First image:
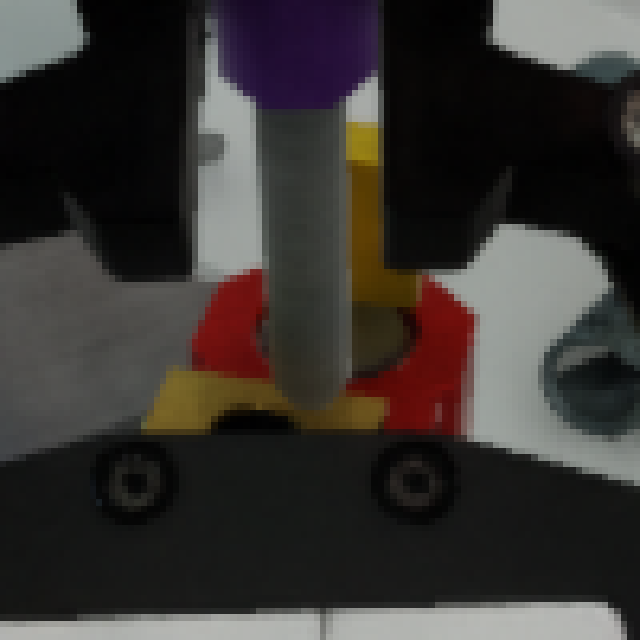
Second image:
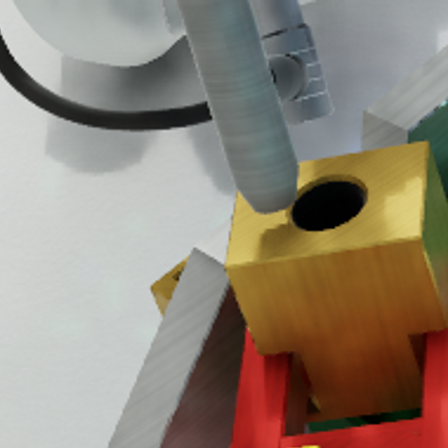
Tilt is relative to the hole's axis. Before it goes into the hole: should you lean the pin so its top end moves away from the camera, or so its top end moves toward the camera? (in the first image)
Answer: away
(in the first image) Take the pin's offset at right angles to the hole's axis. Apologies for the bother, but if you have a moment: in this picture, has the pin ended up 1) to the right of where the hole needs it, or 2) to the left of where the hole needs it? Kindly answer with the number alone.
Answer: 1
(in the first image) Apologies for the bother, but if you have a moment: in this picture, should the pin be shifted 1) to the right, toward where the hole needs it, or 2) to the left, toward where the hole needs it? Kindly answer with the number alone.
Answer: 2
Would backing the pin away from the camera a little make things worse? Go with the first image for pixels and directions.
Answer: Yes
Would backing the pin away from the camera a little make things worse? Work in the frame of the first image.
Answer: Yes
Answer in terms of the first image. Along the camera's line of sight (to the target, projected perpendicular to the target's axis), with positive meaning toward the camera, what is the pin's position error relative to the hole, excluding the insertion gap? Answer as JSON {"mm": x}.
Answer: {"mm": -2.3}
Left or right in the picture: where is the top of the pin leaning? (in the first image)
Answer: Left
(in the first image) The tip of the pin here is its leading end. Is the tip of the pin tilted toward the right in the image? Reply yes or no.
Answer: yes
